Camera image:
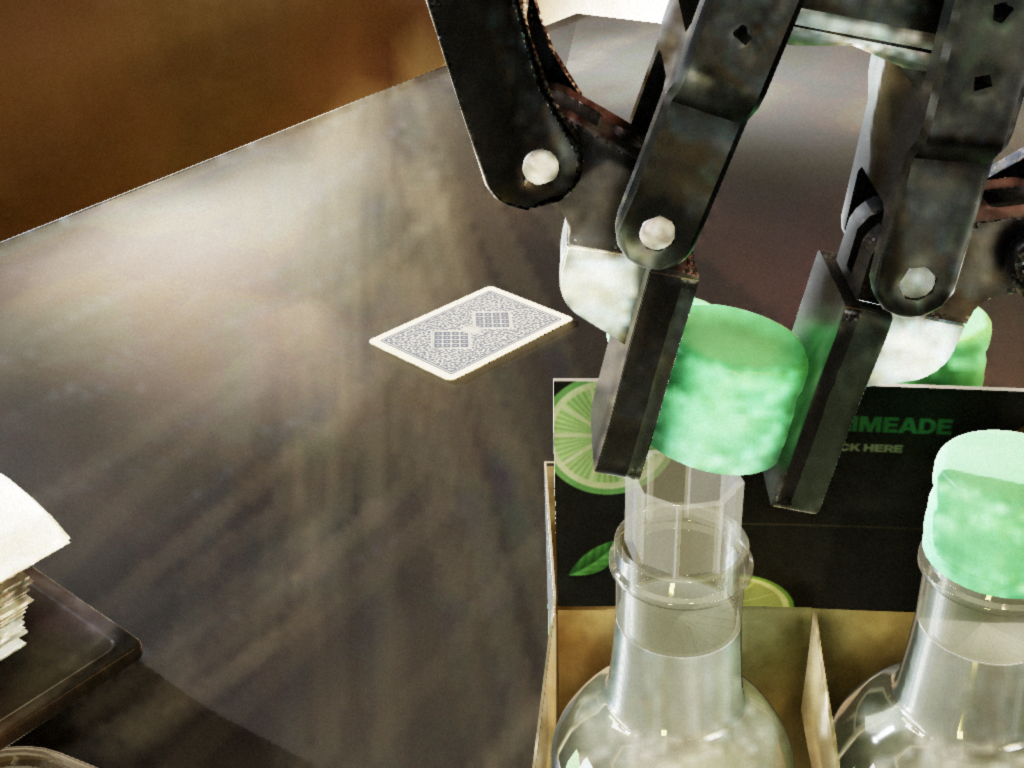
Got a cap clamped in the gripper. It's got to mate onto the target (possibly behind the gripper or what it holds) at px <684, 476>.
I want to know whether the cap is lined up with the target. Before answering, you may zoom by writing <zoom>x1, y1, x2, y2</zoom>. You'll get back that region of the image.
<zoom>530, 290, 850, 610</zoom>
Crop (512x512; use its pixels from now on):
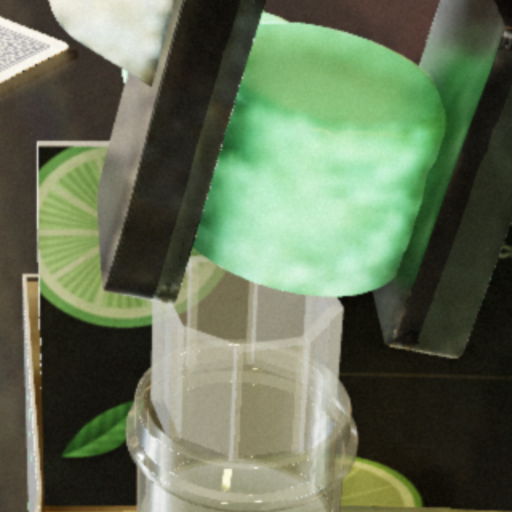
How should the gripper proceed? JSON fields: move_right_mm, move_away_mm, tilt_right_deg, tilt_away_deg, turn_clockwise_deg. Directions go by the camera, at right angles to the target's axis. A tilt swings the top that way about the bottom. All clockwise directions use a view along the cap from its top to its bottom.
{"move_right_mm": -3.5, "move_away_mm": 1.3, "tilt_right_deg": -12, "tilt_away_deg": -2, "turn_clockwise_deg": 0}
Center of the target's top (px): (247, 298)
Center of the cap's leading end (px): (284, 229)
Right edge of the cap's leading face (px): (402, 257)
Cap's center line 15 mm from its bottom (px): (321, 105)
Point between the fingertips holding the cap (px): (270, 275)
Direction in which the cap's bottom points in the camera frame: [-0.17, 0.86, 0.48]
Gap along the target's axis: 10 mm
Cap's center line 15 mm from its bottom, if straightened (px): (291, 103)
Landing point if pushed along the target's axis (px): (279, 307)
